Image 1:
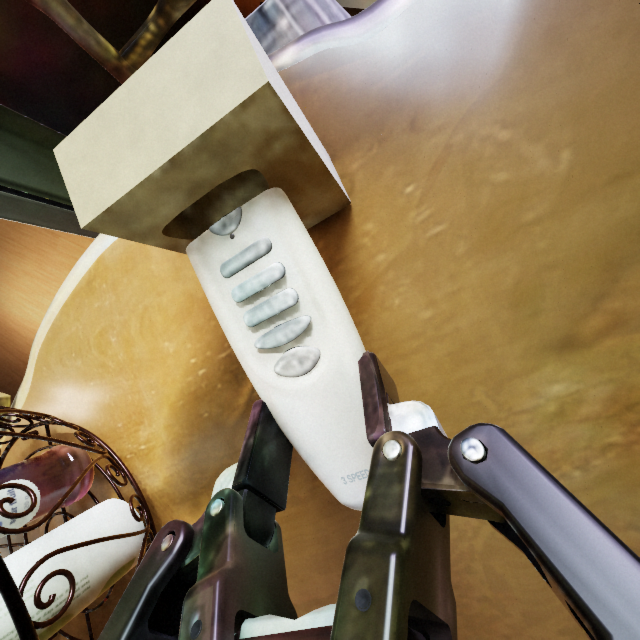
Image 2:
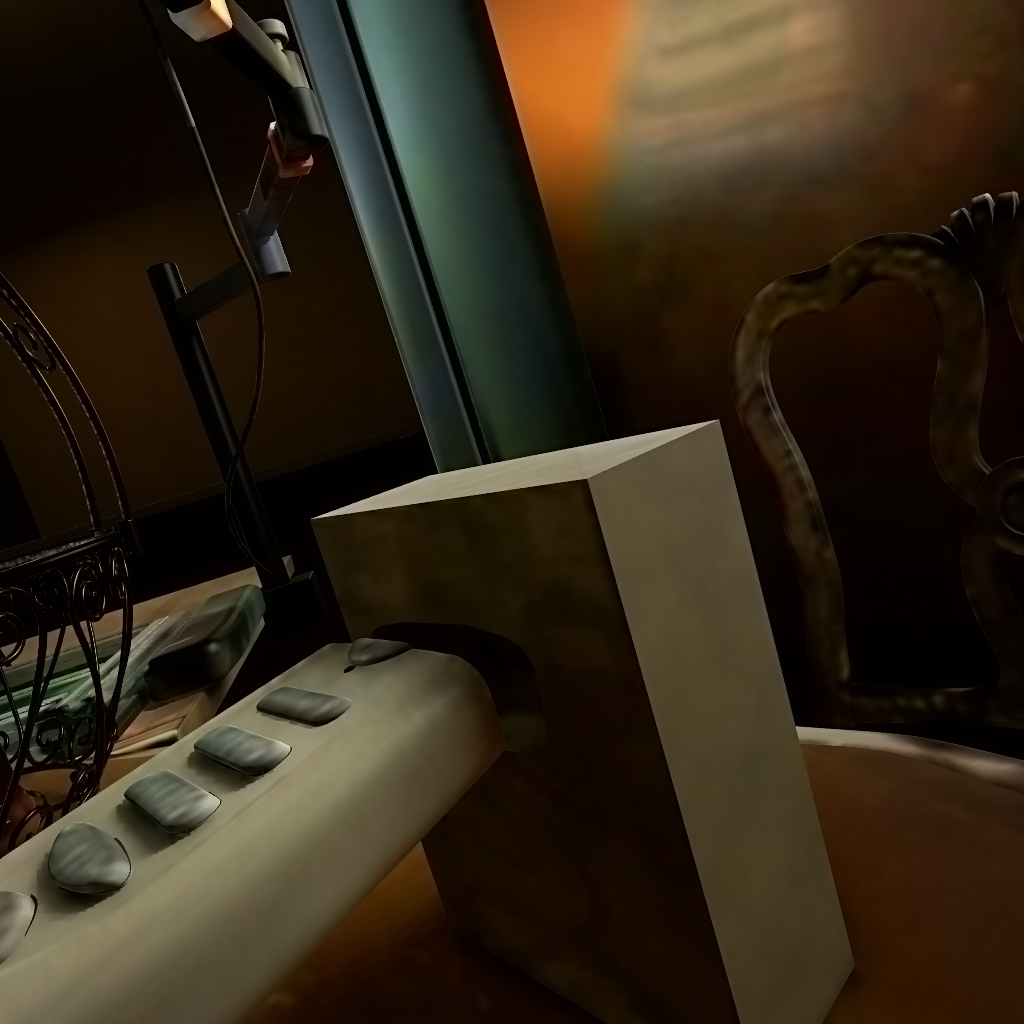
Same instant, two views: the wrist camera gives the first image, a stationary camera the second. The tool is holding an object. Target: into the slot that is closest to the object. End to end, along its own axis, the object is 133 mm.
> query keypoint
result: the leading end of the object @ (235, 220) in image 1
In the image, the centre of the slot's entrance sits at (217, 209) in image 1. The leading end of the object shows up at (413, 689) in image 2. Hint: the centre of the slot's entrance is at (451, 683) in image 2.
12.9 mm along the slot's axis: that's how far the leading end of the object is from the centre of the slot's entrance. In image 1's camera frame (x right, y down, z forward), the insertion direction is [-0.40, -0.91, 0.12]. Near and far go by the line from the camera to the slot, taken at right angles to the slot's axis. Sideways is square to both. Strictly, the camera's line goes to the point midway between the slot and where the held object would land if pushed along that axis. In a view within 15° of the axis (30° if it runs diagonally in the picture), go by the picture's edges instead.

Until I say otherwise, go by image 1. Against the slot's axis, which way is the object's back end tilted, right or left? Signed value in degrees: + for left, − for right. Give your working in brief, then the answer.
Leading end at (235, 220)
50 mm back along its center line: (291, 327)
If it were straight, that would be at (282, 331)
The difference has a component of 10.4 px right
At about 2.48 px/mm, that's 10.4 / 2.48 = 4.2 mm
Its back end leans asin(4.2 / 50) = 5° that way, so its leading end points left
=> -5
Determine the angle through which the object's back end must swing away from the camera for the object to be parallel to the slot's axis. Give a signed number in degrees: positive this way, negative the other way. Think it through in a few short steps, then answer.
If it were straight, the object would be seen about 62° from end-on
It's seen about 69° from end-on
Its back end leans 69 - 62 = 7° away from the camera, so its leading end points towards the camera
=> -7
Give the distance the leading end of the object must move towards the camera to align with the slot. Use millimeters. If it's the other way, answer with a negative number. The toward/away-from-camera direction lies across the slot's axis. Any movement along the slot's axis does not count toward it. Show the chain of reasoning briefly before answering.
Image 1: leading end at (235, 220), slot at (217, 209)
Image 2: leading end at (413, 689), slot at (451, 683)
Let g be the gap along the axis, d the offset away from image 1's camera, and s the offset to the right in image 1
s ≈ 5.1 mm
In image 1 it looks 6.2 mm out along the axis: 0.86 g + 0.51 d - 0.01 s = 6.2
In image 2 it looks -2.5 mm across the axis (down is positive): 0.66 d + 0.75 s = -2.5
Solving: g = 13.0 mm, d = -9.6 mm
=> -9.6
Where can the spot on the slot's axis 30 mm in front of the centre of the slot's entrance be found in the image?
(242, 269)
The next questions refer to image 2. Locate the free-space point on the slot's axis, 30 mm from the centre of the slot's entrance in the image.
(316, 766)
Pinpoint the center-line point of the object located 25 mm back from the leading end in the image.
(293, 788)
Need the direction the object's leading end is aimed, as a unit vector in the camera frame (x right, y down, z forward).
[0.64, -0.45, 0.63]
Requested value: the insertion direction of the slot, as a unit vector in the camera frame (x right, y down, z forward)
[0.70, -0.32, 0.64]
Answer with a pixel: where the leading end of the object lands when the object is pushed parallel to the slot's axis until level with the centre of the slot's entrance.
(468, 656)
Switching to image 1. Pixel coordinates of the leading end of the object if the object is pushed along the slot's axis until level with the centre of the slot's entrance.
(224, 193)
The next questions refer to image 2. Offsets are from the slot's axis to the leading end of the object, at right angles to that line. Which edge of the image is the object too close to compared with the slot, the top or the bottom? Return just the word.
top
